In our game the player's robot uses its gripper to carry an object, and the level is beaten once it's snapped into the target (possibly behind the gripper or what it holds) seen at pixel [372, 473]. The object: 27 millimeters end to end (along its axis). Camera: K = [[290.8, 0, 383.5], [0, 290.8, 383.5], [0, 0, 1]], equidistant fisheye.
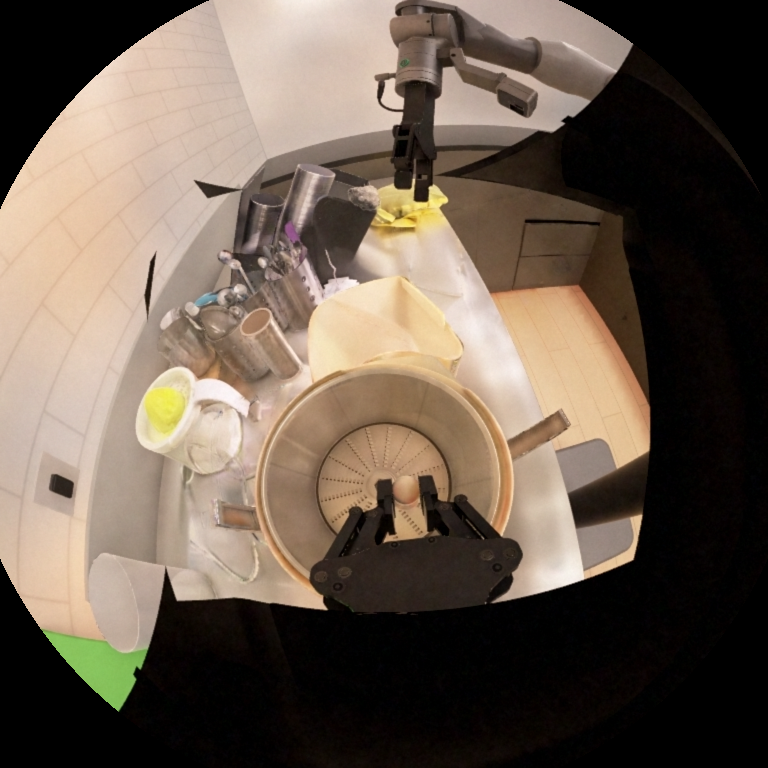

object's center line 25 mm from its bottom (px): [406, 490]
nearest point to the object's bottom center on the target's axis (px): [371, 473]
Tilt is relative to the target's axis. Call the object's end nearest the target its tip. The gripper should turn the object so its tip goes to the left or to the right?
So the tip goes to the right.
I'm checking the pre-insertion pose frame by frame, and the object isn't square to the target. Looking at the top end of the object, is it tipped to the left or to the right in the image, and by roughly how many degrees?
To the right, about 6°
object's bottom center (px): [404, 494]
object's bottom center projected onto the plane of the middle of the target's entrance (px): [404, 495]
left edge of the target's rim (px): [263, 472]
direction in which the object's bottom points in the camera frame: [0.03, 0.48, 0.88]
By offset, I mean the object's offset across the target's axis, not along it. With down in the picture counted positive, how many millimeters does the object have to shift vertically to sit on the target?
-16.3 mm
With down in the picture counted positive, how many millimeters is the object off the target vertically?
16.3 mm
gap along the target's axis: 1.9 mm
